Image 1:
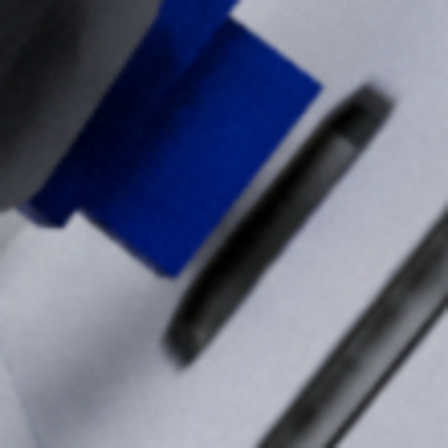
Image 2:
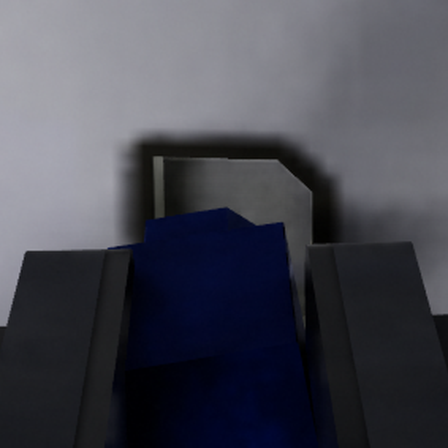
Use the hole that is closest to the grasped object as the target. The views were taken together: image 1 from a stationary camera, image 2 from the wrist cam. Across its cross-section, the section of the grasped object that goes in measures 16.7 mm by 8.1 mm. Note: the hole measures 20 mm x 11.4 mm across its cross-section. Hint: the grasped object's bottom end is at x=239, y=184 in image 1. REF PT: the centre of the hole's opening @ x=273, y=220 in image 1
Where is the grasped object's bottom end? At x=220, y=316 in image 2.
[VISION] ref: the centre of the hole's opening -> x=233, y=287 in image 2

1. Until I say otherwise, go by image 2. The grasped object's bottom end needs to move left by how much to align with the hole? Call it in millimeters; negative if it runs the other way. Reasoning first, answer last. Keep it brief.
Leading end at x=220, y=316, hole at x=233, y=287
Gap along the axis ≈ 3.7 mm
Pushed straight in, it lands at x=223, y=293
Its miss has a component of 9.5 px left
Scale that way ≈ 13.92 px/mm
Offset = 9.5 / 13.92 = 0.7 mm
Answer: -0.7

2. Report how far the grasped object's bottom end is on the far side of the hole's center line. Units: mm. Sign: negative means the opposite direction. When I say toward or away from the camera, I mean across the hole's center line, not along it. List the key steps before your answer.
Image 2: leading end at x=220, y=316, hole at x=233, y=287
Image 1: leading end at x=239, y=184, hole at x=273, y=220
Let g be the gap along the axis, d the offset away from image 2's camera, and s the offset to the right in image 2
s ≈ -0.7 mm
In image 2 it looks 2.1 mm out along the axis: 0.44 g + 0.9 d = 2.1
In image 1 it looks 3.4 mm out along the axis: 0.97 g - 0.03 d + 0.24 s = 3.4
Solving: g = 3.7 mm, d = 0.5 mm
Answer: 0.5

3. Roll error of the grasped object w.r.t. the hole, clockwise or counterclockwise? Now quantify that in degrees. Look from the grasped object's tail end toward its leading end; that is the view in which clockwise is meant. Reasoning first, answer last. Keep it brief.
Across its leading end, its midline runs from x=165, y=325 to x=275, y=307
Matched to the hole, that would run from x=164, y=317 to x=276, y=315
So it's rolled about 9° counterclockwise
Answer: 9° counterclockwise

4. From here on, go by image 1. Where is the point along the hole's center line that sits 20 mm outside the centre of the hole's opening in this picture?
x=48, y=43

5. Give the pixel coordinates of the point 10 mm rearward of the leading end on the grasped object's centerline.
x=126, y=94

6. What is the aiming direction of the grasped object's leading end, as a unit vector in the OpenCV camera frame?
[0.78, 0.62, 0.11]

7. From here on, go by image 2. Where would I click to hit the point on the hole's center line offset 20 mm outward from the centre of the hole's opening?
x=219, y=425

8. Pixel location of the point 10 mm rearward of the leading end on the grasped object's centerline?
x=223, y=385

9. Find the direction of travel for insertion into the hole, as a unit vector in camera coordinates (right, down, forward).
[0.02, -0.29, 0.96]

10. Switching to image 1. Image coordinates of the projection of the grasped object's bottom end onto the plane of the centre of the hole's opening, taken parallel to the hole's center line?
x=279, y=216

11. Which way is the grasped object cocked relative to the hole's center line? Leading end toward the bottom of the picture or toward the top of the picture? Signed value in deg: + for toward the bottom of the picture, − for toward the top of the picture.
0
